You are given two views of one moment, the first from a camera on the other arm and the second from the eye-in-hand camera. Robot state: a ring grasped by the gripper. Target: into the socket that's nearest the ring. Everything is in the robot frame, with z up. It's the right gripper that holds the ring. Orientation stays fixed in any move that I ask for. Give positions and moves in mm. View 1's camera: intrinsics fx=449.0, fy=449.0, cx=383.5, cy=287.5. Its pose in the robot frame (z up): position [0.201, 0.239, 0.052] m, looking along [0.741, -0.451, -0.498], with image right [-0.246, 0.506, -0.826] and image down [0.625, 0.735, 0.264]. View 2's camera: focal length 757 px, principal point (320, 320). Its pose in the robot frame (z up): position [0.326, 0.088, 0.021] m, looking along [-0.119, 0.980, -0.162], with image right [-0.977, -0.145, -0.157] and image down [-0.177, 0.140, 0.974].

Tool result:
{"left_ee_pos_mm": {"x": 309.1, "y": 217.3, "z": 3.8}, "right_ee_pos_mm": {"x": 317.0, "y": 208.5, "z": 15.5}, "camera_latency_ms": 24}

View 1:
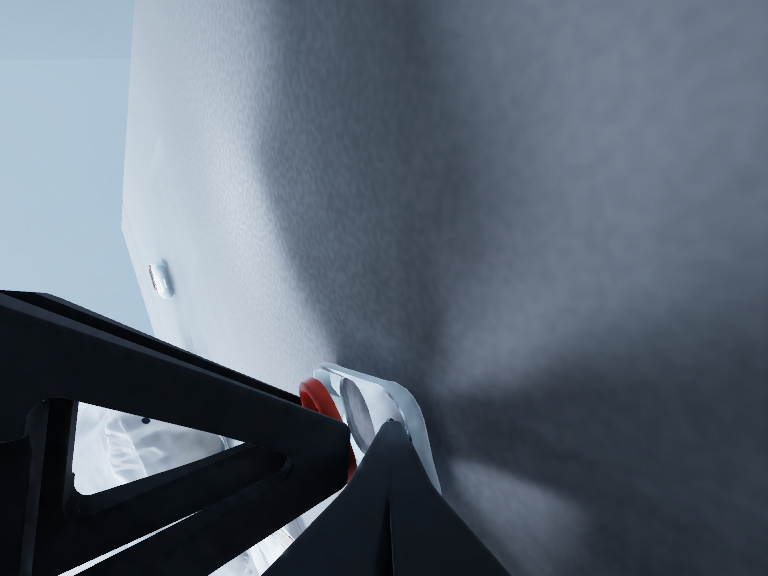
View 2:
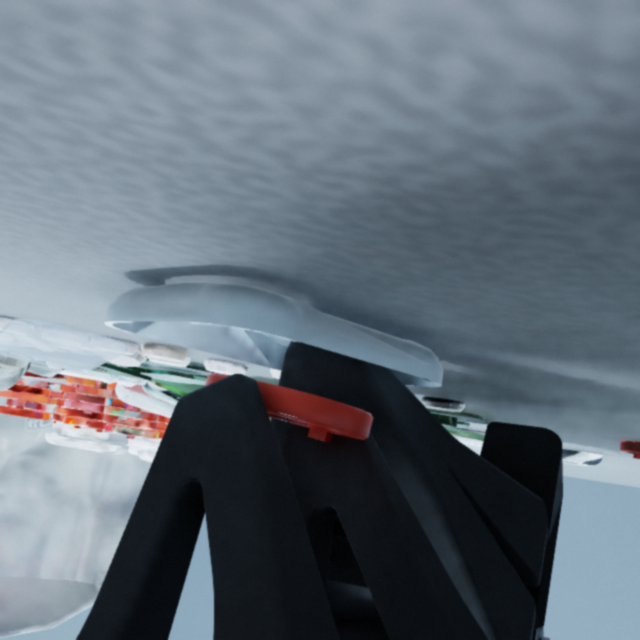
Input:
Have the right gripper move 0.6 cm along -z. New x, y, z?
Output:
{"x": 317.0, "y": 208.5, "z": 9.5}
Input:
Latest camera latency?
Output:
24 ms
